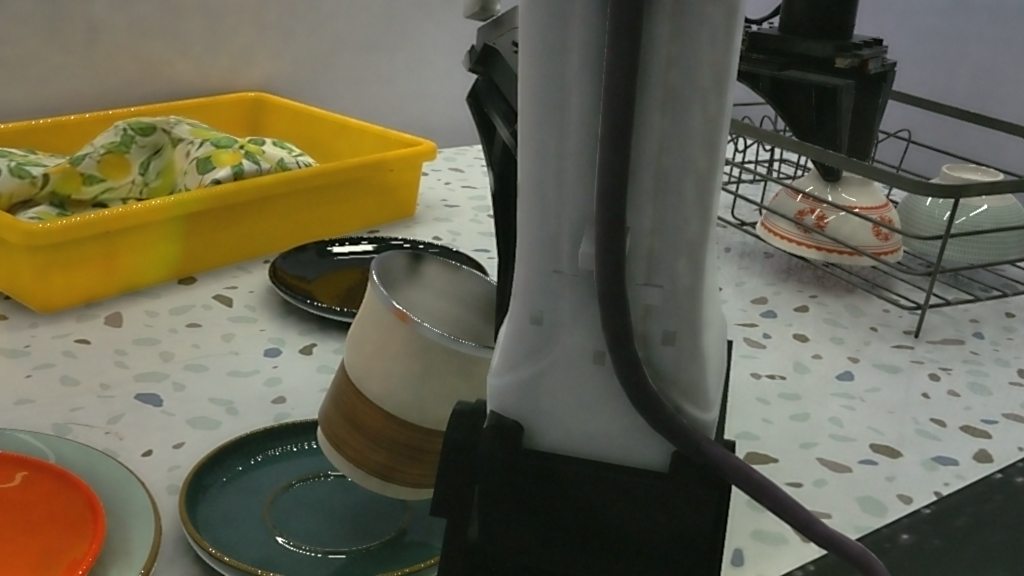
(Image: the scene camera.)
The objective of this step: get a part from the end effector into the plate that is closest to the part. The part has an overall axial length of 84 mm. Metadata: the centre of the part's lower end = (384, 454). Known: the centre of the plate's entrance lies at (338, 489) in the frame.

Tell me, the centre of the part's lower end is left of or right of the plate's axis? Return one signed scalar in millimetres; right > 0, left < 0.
20.0

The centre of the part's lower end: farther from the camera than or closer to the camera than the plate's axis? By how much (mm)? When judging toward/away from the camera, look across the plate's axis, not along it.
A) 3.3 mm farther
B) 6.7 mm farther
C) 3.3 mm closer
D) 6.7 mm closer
D

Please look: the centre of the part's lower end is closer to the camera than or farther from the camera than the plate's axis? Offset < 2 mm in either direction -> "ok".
Closer

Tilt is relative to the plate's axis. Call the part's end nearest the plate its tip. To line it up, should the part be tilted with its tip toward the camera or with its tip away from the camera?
Tilt it 4° with its tip toward the camera.

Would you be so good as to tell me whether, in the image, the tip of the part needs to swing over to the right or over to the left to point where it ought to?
It needs to swing 19° over to the right.

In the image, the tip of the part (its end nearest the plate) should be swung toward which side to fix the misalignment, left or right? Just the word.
right

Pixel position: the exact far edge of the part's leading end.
(386, 417)

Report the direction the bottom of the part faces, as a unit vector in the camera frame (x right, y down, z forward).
[-0.41, 0.84, 0.36]

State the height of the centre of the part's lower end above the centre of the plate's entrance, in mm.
22.4

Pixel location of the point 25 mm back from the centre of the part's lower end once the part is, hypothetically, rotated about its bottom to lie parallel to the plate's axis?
(386, 404)

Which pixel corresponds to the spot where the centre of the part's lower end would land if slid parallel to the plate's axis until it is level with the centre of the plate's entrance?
(382, 497)
